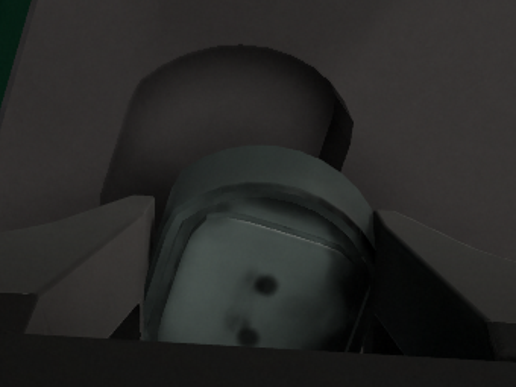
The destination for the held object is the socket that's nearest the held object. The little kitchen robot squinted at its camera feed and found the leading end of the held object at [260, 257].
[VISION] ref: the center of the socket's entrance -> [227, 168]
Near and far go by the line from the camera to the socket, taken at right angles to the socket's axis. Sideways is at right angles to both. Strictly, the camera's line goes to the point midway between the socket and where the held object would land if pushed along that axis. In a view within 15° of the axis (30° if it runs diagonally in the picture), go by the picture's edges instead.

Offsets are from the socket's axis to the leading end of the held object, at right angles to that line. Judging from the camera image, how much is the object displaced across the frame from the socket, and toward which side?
1 mm toward the left
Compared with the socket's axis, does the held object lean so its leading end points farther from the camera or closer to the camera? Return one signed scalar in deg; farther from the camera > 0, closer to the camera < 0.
11
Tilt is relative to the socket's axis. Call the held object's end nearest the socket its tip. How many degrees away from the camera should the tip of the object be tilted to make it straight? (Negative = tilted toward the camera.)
-11°
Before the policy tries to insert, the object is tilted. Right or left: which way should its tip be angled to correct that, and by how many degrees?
Left, 12 degrees
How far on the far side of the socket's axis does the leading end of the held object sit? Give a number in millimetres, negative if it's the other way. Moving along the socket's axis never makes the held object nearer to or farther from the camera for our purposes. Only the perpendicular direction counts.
2
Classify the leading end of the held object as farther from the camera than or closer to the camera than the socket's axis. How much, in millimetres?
farther, 2 mm
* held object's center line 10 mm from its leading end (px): [258, 296]
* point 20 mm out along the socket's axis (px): [265, 247]
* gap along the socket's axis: 19 mm
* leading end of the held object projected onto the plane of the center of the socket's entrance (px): [225, 182]
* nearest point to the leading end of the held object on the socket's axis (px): [262, 242]
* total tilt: 16 degrees
